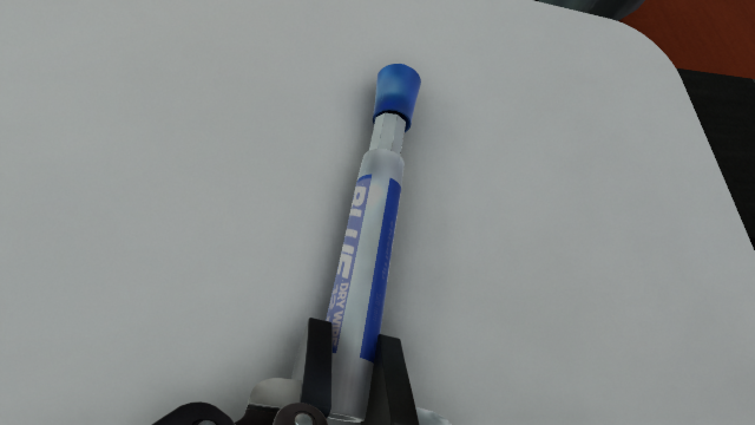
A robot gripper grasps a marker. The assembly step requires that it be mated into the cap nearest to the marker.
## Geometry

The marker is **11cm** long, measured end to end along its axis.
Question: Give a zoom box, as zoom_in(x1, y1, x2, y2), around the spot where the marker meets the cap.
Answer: zoom_in(330, 100, 450, 220)
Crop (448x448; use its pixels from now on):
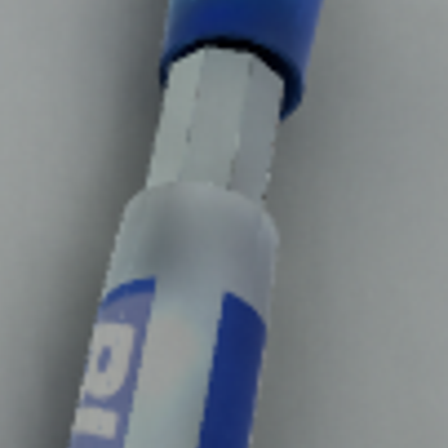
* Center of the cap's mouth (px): (230, 82)
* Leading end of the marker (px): (226, 87)
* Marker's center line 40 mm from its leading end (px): (166, 406)
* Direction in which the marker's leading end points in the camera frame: [0.16, -0.86, 0.49]
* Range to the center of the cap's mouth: 19.5 cm

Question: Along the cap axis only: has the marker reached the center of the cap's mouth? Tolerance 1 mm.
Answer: Yes
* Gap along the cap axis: 0.7 mm
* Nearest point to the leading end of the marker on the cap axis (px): (230, 87)
